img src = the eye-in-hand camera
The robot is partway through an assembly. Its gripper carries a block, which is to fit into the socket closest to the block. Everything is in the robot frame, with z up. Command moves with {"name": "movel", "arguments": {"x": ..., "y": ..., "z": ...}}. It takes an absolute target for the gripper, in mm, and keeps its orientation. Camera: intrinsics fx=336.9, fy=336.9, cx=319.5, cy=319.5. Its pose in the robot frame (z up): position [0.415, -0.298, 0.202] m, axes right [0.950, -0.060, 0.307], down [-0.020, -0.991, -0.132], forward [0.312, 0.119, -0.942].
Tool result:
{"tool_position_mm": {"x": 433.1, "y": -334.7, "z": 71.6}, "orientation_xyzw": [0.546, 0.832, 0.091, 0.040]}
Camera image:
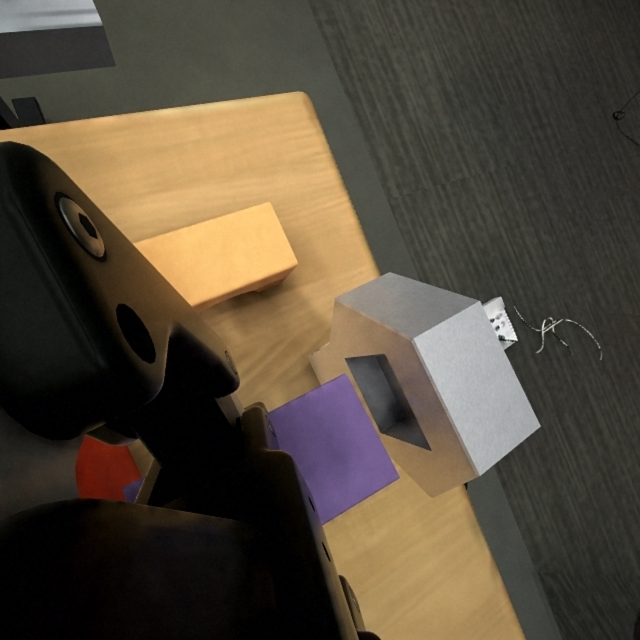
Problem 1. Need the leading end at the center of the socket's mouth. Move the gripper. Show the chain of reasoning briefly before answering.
Now at {"x": 433.1, "y": -334.7, "z": 71.6}
Move by {"x": 12.1, "y": 7.2, "z": -3.7}
x: 433.1 + 12.1 = 445.2
y: -334.7 + 7.2 = -327.5
z: 71.6 - 3.7 = 67.9
Answer: {"name": "movel", "arguments": {"x": 445.2, "y": -327.5, "z": 67.9}}
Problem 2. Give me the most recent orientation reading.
[0.546, 0.832, 0.091, 0.040]
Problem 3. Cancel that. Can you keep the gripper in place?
{"name": "movel", "arguments": {"x": 433.1, "y": -334.7, "z": 71.6}}
